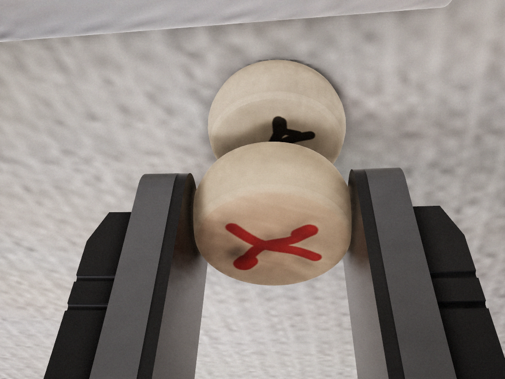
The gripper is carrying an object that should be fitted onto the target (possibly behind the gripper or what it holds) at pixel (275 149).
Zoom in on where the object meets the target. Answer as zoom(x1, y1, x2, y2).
zoom(140, 30, 410, 300)
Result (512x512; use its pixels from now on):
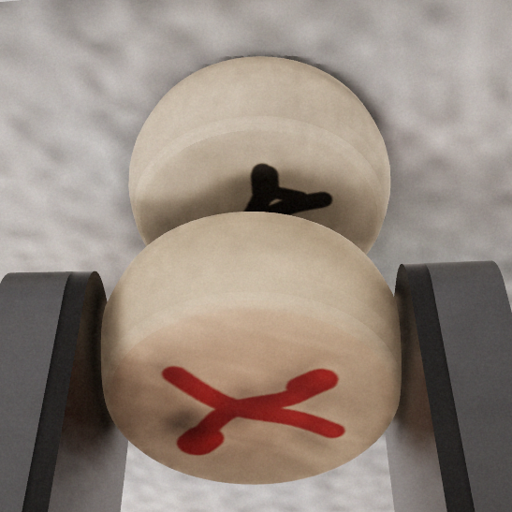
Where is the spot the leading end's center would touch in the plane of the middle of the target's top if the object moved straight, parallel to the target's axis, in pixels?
[253, 226]
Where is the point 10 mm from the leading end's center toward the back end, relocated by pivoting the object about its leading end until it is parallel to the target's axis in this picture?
[249, 402]
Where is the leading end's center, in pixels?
[251, 307]
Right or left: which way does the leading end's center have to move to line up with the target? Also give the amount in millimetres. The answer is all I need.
0 mm
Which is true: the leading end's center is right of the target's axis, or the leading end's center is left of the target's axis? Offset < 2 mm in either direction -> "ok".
ok
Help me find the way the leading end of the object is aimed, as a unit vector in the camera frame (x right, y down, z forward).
[0.03, -0.72, 0.70]
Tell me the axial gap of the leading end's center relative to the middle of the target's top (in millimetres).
10 mm
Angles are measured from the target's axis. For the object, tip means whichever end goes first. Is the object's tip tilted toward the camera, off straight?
No.
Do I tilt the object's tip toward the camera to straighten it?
Yes.
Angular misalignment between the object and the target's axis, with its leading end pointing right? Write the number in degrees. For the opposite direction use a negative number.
-1
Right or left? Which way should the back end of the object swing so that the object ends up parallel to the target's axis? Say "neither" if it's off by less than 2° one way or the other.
neither
